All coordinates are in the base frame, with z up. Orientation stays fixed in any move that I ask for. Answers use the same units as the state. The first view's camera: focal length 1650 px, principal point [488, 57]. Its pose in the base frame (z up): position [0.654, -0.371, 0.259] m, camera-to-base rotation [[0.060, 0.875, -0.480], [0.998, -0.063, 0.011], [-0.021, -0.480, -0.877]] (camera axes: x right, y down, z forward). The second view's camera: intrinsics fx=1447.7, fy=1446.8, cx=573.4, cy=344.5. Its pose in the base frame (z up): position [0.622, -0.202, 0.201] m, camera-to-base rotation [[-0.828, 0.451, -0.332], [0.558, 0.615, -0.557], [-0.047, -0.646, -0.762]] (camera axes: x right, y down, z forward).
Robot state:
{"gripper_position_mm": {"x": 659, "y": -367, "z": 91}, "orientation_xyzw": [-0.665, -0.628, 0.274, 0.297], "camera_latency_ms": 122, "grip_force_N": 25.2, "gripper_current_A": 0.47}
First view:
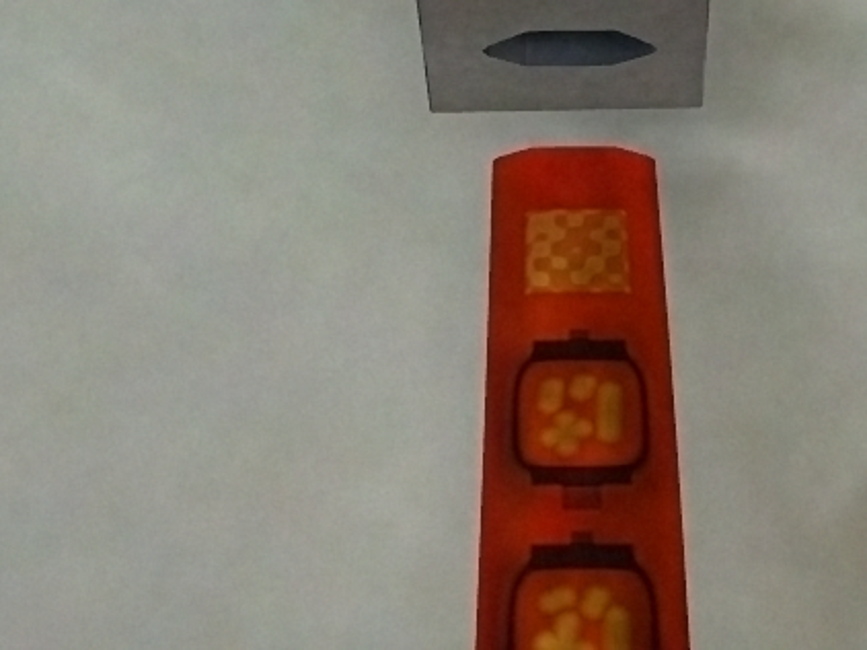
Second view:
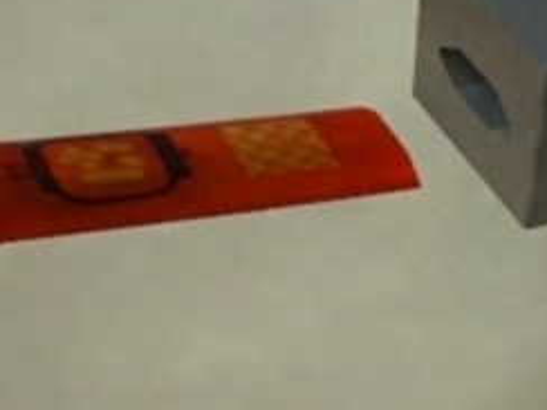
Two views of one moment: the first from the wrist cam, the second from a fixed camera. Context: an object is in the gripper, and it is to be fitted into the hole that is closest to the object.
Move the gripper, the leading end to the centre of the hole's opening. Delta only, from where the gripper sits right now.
{"x": -15, "y": 1, "z": 4}
